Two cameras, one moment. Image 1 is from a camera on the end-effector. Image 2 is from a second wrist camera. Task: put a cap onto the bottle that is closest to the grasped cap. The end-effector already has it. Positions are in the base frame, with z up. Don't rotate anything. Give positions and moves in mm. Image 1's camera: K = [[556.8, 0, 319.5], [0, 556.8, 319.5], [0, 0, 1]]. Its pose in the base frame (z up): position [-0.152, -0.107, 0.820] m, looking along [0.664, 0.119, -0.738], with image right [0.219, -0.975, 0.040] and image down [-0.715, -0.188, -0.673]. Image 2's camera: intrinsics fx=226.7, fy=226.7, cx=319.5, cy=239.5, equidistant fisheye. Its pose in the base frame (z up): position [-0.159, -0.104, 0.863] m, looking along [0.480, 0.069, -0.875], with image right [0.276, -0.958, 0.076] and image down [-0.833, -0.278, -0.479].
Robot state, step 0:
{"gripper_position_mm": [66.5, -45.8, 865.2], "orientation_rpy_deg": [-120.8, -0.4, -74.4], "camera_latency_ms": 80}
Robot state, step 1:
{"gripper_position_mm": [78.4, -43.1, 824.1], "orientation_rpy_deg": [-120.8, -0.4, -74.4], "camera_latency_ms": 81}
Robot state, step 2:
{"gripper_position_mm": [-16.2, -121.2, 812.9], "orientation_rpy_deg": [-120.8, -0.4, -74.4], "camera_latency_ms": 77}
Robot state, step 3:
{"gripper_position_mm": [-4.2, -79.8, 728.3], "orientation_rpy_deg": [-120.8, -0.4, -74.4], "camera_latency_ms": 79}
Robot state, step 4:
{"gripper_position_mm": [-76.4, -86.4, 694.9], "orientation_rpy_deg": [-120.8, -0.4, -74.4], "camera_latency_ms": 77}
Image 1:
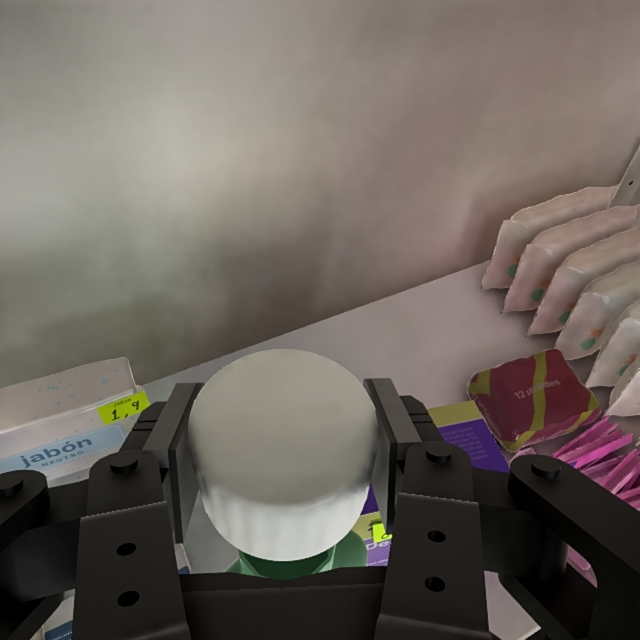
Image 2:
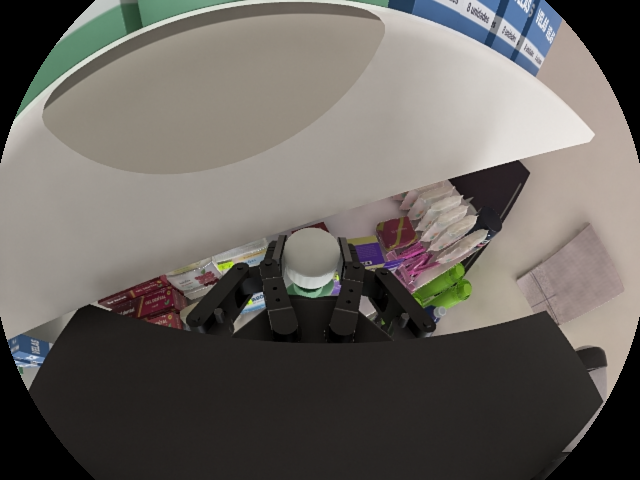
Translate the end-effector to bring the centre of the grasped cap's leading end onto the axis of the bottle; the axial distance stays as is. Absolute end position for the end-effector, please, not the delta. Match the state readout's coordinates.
[-64.2, -83.3, 694.9]
